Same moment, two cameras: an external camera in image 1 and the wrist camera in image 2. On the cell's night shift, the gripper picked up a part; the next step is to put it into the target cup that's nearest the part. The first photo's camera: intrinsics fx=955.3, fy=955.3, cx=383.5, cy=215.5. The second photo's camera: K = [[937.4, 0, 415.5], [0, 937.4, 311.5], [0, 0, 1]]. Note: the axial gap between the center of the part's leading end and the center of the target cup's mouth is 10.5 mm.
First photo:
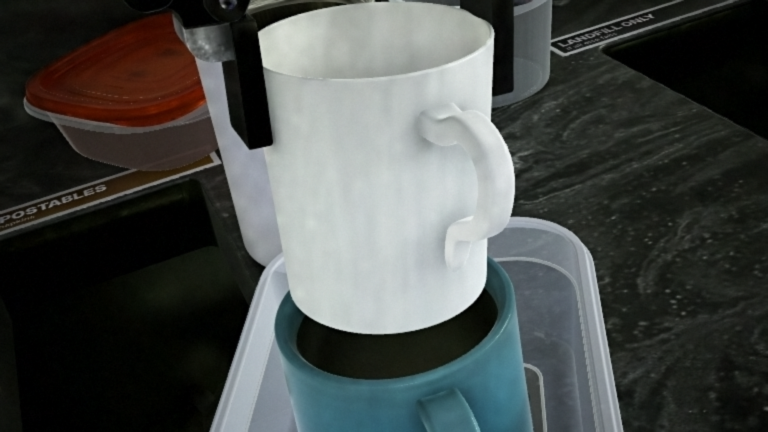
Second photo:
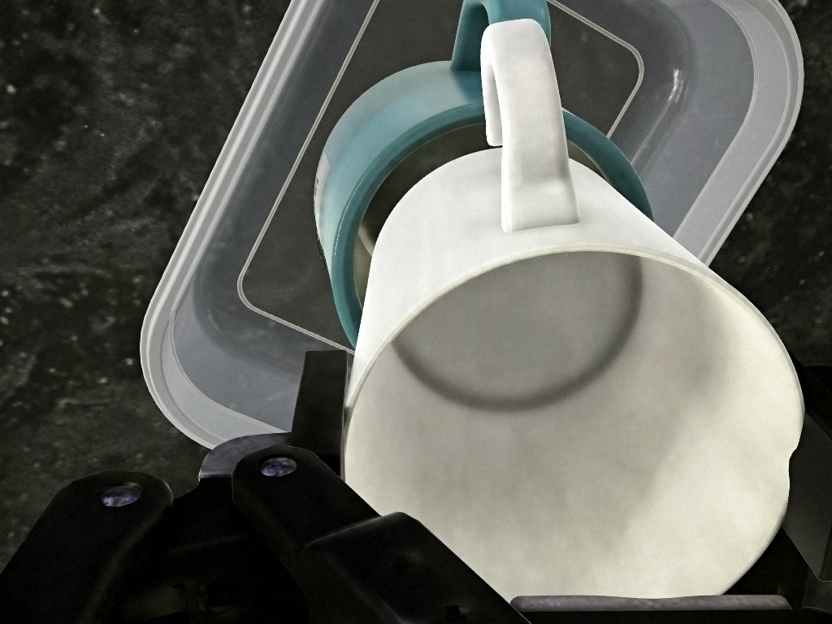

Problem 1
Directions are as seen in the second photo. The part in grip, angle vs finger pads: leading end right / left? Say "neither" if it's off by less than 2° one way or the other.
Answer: neither
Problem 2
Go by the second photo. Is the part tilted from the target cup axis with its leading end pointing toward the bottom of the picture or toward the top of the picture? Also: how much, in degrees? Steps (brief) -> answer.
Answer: Leading end at [507, 283]
50 mm back along its center line: [539, 375]
If it were straight, that would be at [567, 369]
The difference has a component of 5.4 px toward the bottom of the picture
At about 4.92 px/mm, that's 5.4 / 4.92 = 1.1 mm
Its back end leans asin(1.1 / 50) = 1° that way, so its leading end points toward the top of the picture
Answer: Up, 1°
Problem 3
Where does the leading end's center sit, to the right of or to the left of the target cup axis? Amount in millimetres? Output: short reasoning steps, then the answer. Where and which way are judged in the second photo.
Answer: Leading end at [507, 283], target cup at [498, 269]
Gap along the axis ≈ 10.5 mm
Pushed straight in, it lands at [498, 270]
Its miss has a component of 0.0 px right
Scale that way ≈ 3.99 px/mm
Offset = 0.0 / 3.99 = 0.0 mm
Answer: 0.0 mm
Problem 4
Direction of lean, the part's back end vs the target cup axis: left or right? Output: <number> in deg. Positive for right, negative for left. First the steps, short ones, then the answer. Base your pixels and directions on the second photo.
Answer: Leading end at [507, 283]
50 mm back along its center line: [539, 375]
If it were straight, that would be at [567, 369]
The difference has a component of 26.7 px left
At about 5.24 px/mm, that's 26.7 / 5.24 = 5.1 mm
Its back end leans asin(5.1 / 50) = 6° that way, so its leading end points right
Answer: -6
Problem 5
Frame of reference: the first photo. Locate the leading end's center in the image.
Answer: [387, 277]
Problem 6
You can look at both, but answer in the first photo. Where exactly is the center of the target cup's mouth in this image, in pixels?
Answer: [392, 303]
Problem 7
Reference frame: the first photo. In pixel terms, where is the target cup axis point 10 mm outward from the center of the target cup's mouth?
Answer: [388, 279]
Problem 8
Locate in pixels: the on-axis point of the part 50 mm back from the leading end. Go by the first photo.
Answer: [377, 139]
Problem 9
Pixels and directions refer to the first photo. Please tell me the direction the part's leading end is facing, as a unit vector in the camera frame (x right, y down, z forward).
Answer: [0.07, 0.88, 0.47]
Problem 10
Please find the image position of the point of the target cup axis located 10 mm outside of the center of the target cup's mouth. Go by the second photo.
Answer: [507, 282]
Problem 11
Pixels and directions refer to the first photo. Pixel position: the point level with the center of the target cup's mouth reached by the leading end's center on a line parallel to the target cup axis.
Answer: [392, 303]
